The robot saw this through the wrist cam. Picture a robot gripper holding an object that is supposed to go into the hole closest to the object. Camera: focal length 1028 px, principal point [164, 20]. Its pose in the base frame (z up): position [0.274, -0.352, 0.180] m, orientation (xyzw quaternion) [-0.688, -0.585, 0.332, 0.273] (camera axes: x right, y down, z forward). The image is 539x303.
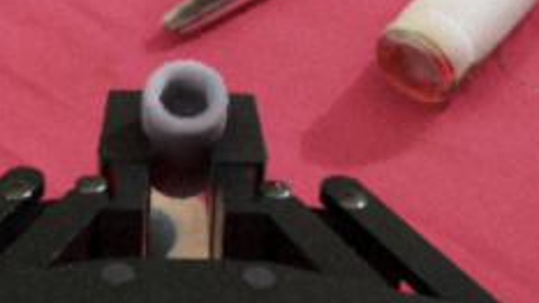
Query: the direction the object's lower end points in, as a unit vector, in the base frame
[-0.33, -0.12, -0.94]
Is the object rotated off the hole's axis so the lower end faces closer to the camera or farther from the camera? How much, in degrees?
20° farther
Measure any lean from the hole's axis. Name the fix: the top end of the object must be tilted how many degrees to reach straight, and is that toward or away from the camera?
20 degrees away from the camera
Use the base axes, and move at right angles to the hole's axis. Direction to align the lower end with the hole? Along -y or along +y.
-y
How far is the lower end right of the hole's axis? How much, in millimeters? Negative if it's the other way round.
9.4
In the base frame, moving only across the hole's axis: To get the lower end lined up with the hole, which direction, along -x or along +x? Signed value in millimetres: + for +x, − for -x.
-1.4
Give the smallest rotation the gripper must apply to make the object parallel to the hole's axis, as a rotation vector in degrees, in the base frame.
[7, -20, 0]
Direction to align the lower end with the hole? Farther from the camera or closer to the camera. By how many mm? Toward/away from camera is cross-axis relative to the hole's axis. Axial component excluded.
2.1 mm farther
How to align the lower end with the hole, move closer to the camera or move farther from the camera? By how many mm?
2.1 mm farther
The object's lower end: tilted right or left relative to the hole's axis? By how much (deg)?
5° left
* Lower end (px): [179, 165]
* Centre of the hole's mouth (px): [138, 237]
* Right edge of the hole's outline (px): [176, 229]
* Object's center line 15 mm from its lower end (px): [183, 125]
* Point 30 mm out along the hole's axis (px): [110, 117]
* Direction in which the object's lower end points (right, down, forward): [-0.02, 0.53, 0.85]
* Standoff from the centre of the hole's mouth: 18.0 mm
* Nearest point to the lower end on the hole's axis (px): [122, 168]
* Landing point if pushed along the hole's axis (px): [192, 234]
